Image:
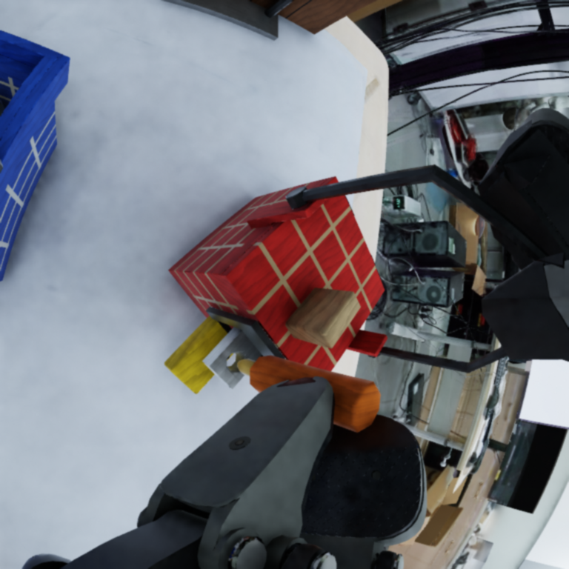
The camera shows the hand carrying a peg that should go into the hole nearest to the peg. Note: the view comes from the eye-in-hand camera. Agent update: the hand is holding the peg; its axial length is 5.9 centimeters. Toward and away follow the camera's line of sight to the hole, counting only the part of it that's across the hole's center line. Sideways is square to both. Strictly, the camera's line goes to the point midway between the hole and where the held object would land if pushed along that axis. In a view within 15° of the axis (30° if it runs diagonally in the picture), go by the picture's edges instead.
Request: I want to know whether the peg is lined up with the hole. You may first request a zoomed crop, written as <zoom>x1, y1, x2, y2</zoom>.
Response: <zoom>200, 320, 300, 420</zoom>
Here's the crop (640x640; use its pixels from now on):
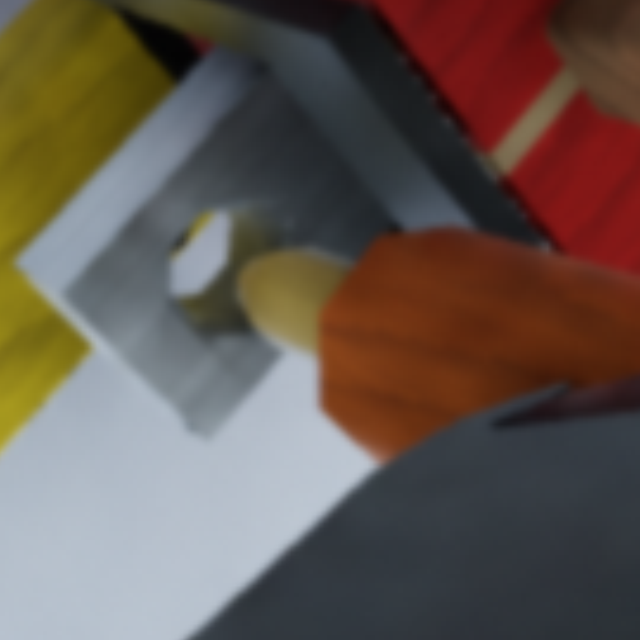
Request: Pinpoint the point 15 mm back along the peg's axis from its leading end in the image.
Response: (404, 339)
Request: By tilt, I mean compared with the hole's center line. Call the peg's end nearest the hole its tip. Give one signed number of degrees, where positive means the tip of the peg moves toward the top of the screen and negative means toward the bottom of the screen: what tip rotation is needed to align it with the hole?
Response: 4
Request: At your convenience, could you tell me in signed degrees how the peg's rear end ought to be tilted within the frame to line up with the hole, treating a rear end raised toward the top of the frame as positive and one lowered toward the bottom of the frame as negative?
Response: -4°
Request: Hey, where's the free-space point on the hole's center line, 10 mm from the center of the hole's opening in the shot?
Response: (315, 317)
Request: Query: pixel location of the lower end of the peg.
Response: (257, 282)
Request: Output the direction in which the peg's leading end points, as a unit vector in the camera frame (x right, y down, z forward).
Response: [-0.66, 0.00, 0.75]
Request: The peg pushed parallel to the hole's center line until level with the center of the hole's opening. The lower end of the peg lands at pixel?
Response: (230, 268)
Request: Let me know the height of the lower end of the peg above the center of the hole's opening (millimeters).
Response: 3.2
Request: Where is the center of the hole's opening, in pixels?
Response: (228, 270)
